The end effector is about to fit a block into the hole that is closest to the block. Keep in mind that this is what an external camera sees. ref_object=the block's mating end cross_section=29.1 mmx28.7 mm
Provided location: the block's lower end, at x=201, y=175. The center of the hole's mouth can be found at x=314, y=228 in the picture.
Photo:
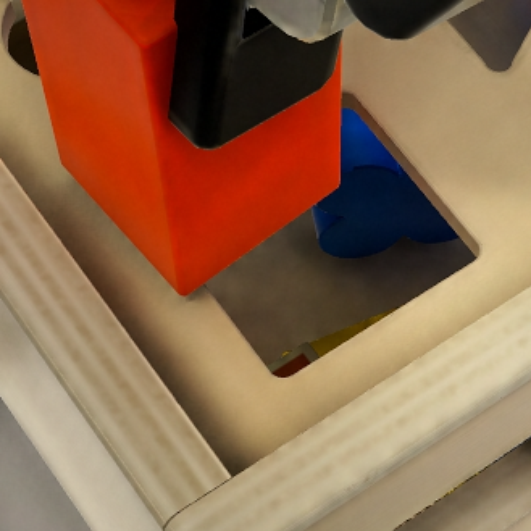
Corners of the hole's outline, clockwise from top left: x=144, y=204, x=347, y=87, x=486, y=252, x=278, y=383
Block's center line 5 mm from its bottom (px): x=199, y=156
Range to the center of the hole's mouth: 25.2 cm
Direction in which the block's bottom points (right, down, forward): [-0.10, 0.44, 0.89]
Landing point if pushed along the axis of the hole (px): x=202, y=180

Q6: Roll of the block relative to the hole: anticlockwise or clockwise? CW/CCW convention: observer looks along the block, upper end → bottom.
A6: Anticlockwise

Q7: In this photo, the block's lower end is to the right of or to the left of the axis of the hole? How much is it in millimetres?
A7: 14 mm left

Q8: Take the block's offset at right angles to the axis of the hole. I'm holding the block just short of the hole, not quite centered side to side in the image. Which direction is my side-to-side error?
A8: Leftward.

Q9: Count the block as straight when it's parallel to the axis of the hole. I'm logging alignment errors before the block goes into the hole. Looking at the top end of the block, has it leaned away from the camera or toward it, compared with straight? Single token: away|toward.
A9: toward

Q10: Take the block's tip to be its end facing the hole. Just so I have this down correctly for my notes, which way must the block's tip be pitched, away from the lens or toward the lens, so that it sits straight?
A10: Toward

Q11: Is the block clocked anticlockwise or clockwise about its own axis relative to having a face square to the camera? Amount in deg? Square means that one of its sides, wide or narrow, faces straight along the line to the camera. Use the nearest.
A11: 33 deg anticlockwise

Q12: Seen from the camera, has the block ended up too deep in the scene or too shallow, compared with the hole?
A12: Too deep

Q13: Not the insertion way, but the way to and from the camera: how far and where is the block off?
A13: 11 mm too far from the camera
